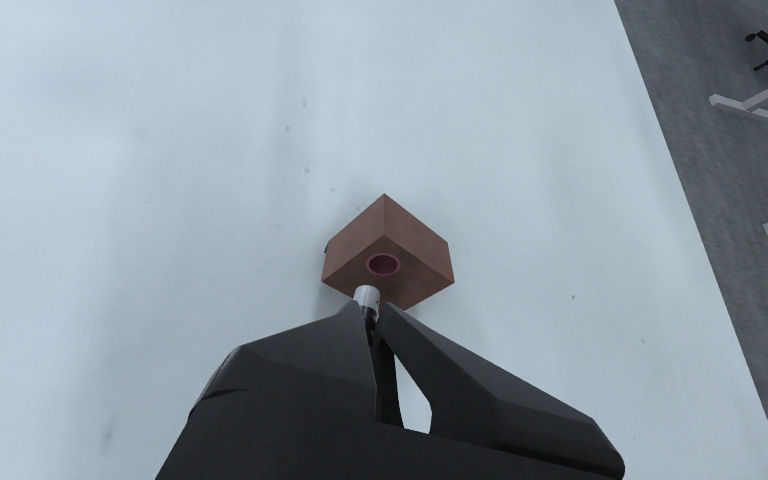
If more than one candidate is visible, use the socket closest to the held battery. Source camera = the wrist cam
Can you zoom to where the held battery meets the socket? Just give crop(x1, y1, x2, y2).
crop(310, 240, 420, 350)
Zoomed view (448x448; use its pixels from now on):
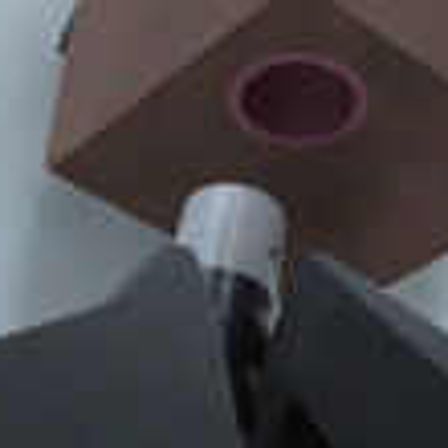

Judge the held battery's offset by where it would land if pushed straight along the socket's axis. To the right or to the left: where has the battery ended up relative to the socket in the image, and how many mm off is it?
To the left, 5.9 mm

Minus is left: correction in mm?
5.9 mm

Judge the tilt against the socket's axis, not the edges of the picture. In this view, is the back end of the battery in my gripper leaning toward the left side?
Yes

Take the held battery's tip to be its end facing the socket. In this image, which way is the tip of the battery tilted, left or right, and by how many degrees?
Right, 6 degrees

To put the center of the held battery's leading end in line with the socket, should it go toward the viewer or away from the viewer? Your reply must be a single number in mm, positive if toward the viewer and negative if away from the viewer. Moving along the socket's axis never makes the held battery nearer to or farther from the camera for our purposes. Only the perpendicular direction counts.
1.5

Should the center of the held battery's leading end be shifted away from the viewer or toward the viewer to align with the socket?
Toward
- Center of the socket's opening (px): (298, 101)
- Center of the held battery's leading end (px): (236, 208)
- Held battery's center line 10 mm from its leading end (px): (220, 293)
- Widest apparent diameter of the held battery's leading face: 103 px
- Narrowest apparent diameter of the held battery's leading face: 62 px
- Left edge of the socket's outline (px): (239, 99)
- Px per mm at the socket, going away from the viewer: 6.2
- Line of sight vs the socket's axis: 49 deg
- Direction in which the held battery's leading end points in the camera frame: [0.11, -0.69, 0.72]
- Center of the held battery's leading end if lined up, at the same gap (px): (296, 201)
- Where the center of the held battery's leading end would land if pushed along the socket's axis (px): (242, 108)
